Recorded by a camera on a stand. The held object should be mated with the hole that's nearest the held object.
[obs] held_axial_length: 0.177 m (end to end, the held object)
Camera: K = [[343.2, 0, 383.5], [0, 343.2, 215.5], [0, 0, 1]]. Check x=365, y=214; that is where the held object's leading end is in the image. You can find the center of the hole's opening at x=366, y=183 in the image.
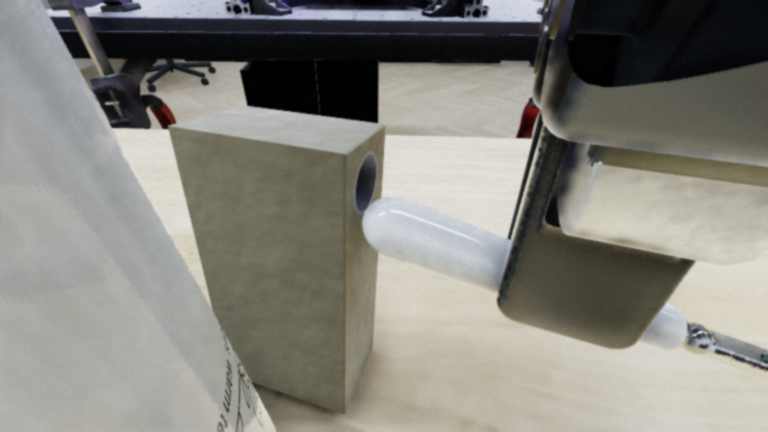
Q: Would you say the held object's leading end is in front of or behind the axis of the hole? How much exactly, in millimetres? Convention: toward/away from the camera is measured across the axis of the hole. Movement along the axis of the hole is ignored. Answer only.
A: 6.0 mm in front
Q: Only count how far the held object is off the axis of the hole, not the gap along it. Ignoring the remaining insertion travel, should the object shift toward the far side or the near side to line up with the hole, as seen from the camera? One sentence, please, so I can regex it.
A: It should shift toward the far side.
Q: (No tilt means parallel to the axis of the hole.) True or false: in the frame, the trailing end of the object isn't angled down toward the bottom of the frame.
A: False
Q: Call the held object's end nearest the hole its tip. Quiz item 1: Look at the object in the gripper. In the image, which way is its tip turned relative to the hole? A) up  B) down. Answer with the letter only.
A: A
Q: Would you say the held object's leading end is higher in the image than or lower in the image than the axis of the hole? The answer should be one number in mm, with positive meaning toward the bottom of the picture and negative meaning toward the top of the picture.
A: 7.1
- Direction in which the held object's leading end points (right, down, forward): [-0.92, -0.33, 0.22]
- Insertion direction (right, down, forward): [-0.95, -0.19, 0.24]
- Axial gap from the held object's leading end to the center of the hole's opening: 2.8 mm
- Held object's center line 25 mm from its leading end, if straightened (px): x=482, y=238
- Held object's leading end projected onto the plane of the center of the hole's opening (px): x=352, y=212
